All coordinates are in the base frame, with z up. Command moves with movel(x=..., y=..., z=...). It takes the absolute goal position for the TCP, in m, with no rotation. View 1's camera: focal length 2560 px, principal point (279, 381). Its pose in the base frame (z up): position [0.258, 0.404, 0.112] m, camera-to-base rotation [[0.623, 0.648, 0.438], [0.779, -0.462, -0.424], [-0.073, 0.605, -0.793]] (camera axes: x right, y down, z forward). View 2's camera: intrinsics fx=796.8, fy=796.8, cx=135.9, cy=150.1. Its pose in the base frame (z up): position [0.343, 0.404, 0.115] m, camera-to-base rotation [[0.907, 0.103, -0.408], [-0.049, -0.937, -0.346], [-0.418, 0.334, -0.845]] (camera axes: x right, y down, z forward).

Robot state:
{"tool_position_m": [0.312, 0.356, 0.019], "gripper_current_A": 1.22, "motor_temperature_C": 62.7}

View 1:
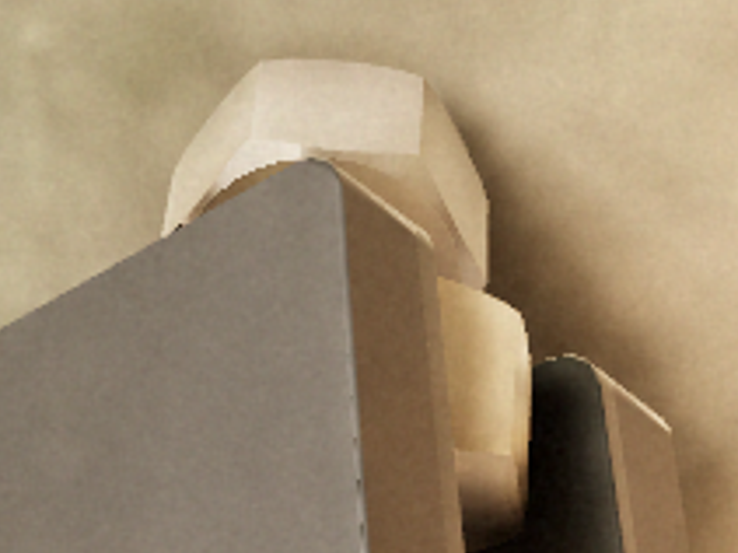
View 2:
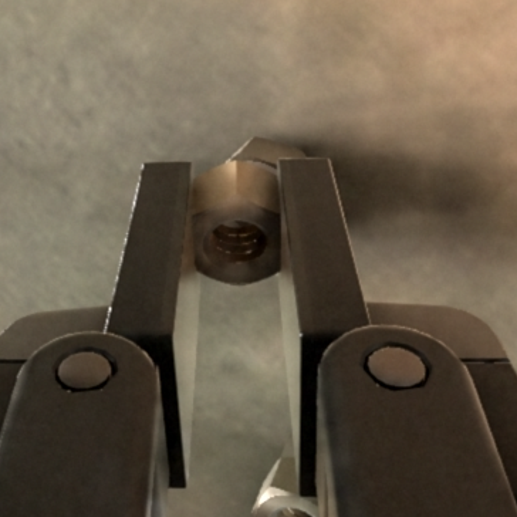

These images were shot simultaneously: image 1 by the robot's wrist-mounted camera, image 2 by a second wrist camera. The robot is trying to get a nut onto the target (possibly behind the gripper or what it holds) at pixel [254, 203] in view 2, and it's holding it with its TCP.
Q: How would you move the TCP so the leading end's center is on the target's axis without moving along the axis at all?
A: movel(x=0.312, y=0.353, z=0.019)
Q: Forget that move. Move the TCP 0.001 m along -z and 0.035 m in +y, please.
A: movel(x=0.312, y=0.391, z=0.018)
